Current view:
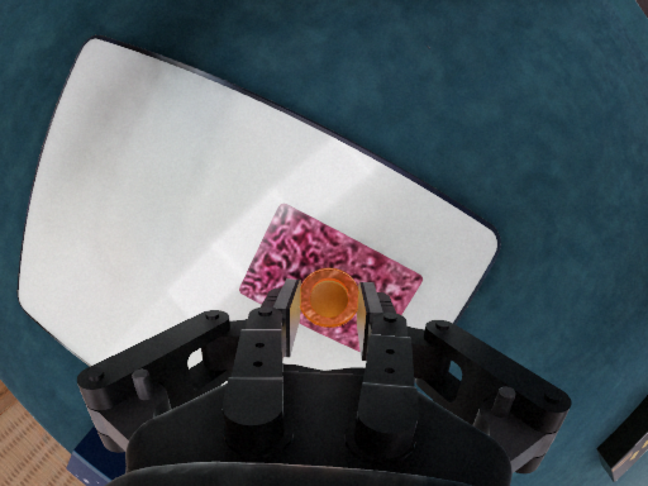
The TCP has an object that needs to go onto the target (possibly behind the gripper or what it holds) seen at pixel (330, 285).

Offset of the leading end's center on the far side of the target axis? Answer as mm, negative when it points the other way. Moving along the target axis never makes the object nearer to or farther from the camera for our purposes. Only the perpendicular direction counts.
0

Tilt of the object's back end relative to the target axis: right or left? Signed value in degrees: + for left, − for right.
0

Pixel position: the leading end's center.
(329, 296)

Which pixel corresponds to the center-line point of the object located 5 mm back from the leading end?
(329, 299)

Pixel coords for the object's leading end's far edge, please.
(328, 323)

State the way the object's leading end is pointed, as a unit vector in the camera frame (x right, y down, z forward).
[0.03, -0.17, 0.98]

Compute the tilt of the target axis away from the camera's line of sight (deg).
19°

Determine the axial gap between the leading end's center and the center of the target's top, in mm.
17 mm

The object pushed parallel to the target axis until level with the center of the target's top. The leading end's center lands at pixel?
(329, 285)

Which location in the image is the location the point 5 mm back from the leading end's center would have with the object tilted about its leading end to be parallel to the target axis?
(329, 300)
